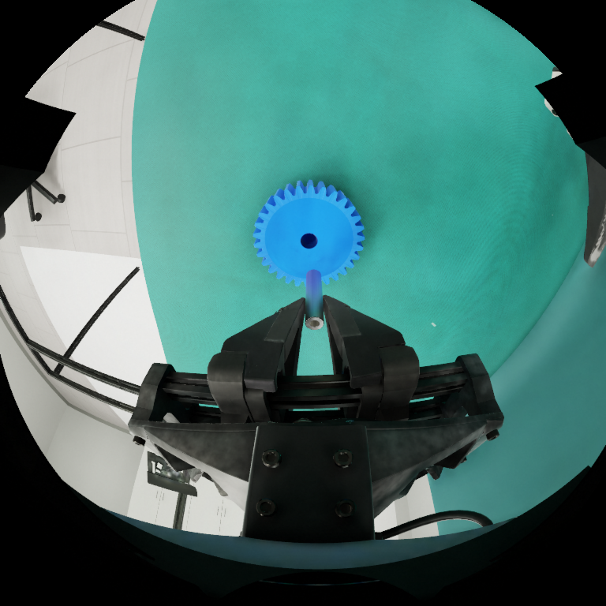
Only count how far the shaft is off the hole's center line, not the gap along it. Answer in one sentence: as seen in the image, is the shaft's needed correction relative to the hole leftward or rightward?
Its needed correction is leftward.

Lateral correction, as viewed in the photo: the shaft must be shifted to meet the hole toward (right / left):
Left

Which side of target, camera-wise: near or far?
Far.

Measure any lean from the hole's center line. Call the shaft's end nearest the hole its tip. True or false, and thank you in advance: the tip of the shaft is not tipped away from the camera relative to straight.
True

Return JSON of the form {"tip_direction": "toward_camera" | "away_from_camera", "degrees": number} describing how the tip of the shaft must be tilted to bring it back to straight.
{"tip_direction": "away_from_camera", "degrees": 3}
